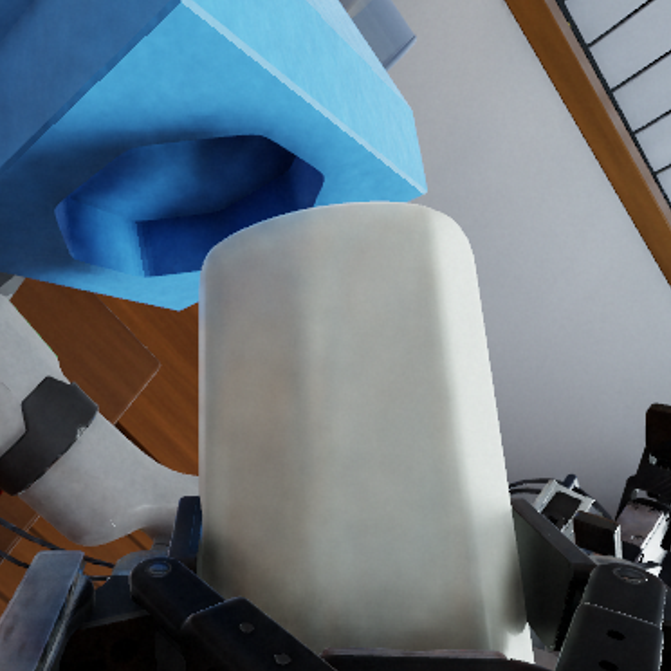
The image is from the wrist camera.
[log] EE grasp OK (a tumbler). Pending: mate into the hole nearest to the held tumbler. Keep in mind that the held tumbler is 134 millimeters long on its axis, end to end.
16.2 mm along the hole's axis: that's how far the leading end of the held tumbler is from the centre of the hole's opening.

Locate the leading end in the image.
(324, 250)
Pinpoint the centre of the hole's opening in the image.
(190, 220)
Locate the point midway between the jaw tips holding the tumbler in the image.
(339, 512)
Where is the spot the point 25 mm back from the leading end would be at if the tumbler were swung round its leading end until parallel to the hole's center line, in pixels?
(341, 343)
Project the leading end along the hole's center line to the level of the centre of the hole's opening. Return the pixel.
(314, 192)
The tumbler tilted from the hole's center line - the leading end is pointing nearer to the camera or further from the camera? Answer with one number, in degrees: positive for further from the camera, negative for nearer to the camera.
-4.8
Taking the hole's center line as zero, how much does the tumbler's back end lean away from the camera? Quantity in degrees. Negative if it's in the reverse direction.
4.8
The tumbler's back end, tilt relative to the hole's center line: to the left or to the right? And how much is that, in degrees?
5.5° left
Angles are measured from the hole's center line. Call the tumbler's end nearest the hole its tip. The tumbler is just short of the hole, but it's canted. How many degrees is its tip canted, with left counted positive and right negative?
-5.5°
